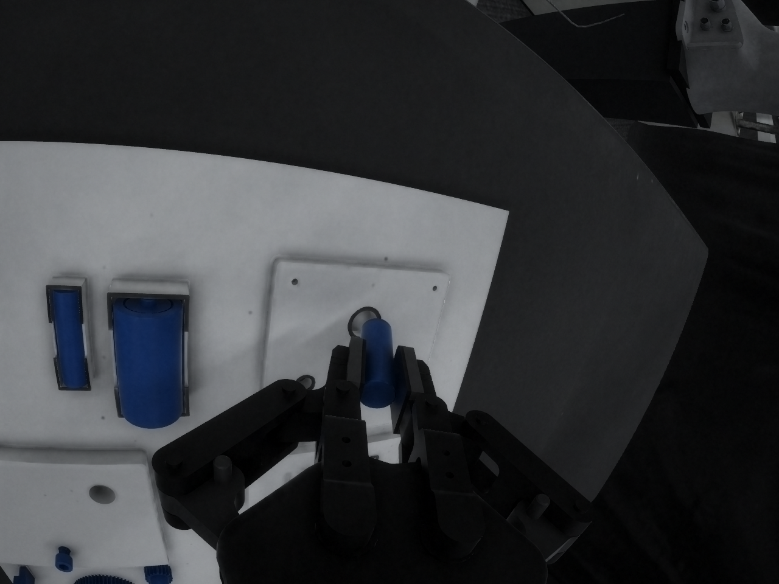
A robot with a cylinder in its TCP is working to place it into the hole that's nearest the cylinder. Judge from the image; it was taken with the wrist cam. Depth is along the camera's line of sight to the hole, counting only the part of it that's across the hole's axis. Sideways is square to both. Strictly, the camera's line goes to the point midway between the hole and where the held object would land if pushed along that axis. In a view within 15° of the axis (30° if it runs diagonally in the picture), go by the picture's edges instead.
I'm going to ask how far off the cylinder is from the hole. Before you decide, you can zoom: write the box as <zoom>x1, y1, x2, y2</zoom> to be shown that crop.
<zoom>320, 220, 500, 400</zoom>
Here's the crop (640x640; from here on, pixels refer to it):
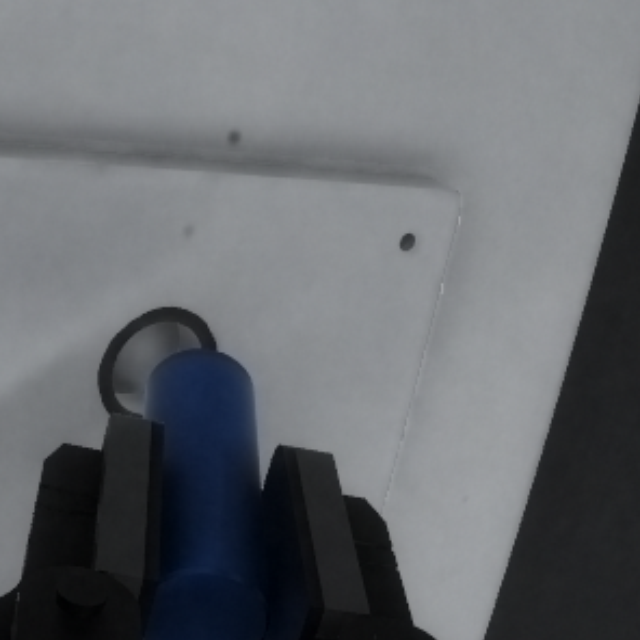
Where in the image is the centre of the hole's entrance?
[158, 369]
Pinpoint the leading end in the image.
[199, 393]
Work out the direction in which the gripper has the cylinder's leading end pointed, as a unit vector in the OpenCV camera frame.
[-0.03, -0.45, 0.89]
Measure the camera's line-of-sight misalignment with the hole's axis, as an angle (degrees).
37°
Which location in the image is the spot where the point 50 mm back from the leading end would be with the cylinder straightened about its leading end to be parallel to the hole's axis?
[397, 564]
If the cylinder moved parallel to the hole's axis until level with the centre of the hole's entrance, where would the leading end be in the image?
[130, 333]
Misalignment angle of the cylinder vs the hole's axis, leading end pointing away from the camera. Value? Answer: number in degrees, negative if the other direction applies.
16
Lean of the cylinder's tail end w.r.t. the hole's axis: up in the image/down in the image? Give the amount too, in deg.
down, 24°
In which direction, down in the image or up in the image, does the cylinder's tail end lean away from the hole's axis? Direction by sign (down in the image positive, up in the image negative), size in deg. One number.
24
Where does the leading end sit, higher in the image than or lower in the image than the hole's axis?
higher
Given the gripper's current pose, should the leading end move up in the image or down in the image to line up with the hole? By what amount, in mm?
down, 1.4 mm
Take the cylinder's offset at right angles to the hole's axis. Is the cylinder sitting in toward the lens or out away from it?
in
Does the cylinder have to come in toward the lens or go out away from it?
out
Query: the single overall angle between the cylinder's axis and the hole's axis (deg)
28°
